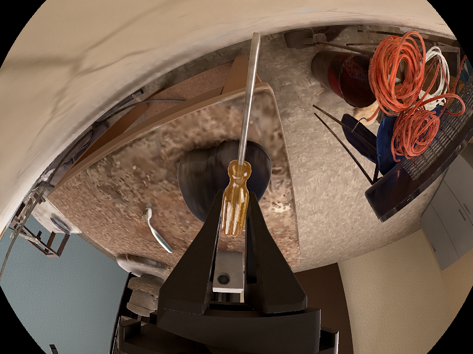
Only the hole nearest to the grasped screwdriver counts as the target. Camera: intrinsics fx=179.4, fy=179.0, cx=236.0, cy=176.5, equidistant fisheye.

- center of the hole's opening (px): [223, 278]
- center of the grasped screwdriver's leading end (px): [231, 230]
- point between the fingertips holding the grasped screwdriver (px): [235, 194]
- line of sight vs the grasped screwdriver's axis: 35 deg
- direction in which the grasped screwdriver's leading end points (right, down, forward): [-0.09, 0.79, 0.61]

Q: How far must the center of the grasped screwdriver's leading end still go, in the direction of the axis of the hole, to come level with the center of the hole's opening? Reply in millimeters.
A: Hard to tell from this far: about 137 to 166 mm. A closer look would help.
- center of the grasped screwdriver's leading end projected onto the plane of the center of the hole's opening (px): [223, 277]

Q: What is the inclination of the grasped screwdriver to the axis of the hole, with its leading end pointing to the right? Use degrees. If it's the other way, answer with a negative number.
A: +1

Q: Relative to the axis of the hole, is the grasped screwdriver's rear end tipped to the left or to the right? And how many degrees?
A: left, 1 deg

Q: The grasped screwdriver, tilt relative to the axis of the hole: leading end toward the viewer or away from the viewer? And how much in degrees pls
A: toward, 4 deg

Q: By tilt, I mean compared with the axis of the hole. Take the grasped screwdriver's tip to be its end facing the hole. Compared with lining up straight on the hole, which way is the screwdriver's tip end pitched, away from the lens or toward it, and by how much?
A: Toward the lens, 4°

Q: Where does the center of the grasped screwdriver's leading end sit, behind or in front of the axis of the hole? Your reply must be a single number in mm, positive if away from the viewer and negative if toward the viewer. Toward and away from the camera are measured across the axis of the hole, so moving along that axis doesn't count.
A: +1.5
